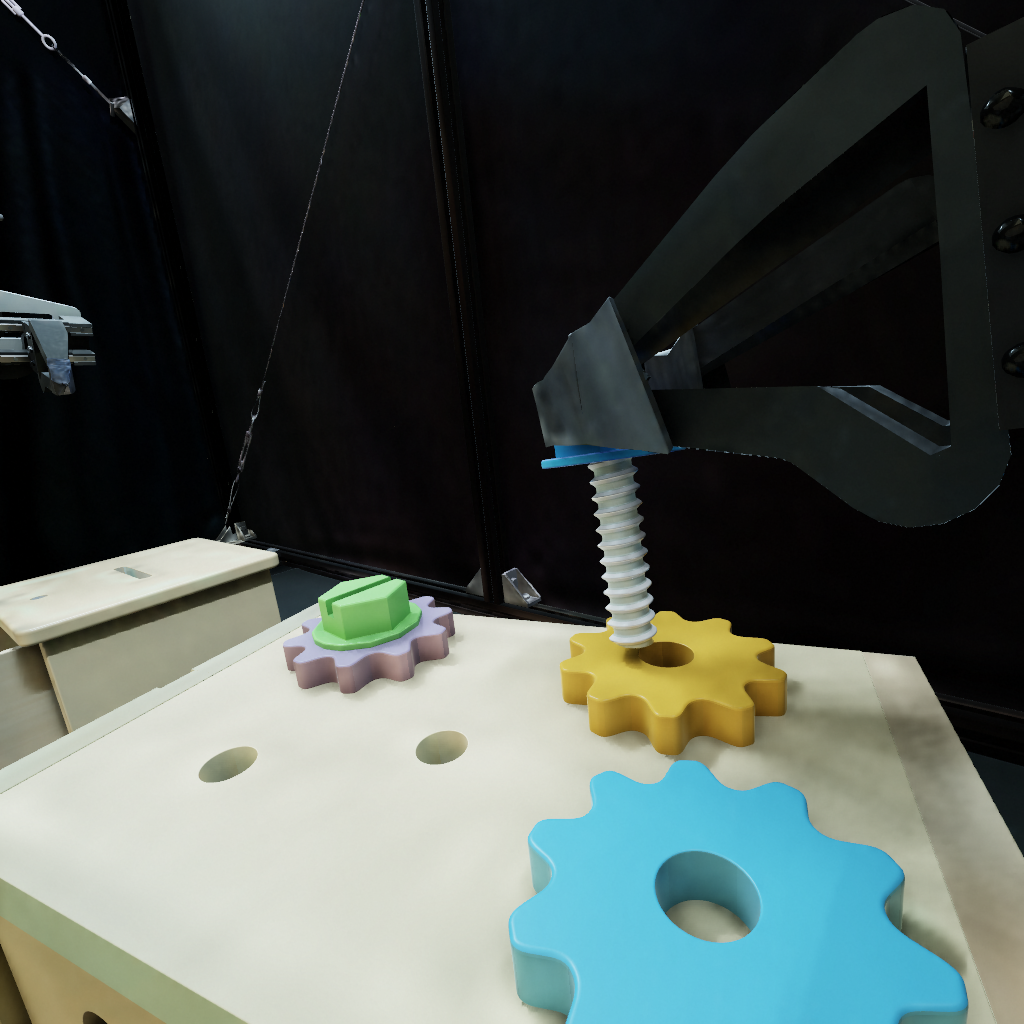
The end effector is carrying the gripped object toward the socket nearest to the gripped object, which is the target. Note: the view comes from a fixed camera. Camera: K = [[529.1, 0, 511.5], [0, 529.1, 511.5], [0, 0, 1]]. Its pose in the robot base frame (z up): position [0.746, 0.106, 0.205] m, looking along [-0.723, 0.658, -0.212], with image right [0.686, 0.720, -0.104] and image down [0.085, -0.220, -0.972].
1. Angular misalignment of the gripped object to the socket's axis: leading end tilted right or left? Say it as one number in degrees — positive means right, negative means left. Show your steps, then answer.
Leading end at [631, 642]
30 mm back along its center line: [617, 525]
If it were straight, that would be at [624, 528]
The difference has a component of 7.8 px left
At about 4.17 px/mm, that's 7.8 / 4.17 = 1.9 mm
Its back end leans asin(1.9 / 30) = 4° that way, so its leading end points right
Answer: 4
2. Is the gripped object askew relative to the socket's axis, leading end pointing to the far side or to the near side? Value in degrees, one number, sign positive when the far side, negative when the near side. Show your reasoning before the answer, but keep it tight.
If it were straight, the gripped object would be seen about 63° from end-on
It's seen about 70° from end-on
Its back end leans 70 - 63 = 7° to the far side, so its leading end points to the near side
Answer: -7
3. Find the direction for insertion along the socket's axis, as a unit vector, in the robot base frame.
[0.00, 0.00, -1.00]
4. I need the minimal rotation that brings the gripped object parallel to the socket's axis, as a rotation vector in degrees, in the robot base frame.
[4, 7, 0]
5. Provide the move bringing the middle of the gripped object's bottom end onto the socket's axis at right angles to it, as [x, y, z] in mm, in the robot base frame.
[6.2, 5.8, 0.0]
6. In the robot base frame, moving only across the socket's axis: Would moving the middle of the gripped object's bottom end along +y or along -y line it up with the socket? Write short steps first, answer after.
Move right ≈ 8.3 mm, along [0.83, 0.55, 0.00]
Move to the far side ≈ 1.4 mm, along [-0.55, 0.83, 0.00]
y: 8.3 × 0.55 + 1.4 × 0.83 = 5.7 mm
Answer: +y
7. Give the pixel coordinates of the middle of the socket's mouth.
[665, 653]
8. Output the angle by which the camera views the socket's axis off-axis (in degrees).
62 degrees
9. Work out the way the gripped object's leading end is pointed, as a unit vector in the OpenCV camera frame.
[0.14, 0.99, 0.09]
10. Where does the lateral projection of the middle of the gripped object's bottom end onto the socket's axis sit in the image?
[665, 640]
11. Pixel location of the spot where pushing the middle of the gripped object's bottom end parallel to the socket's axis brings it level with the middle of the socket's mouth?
[632, 655]
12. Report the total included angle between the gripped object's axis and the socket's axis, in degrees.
8 degrees
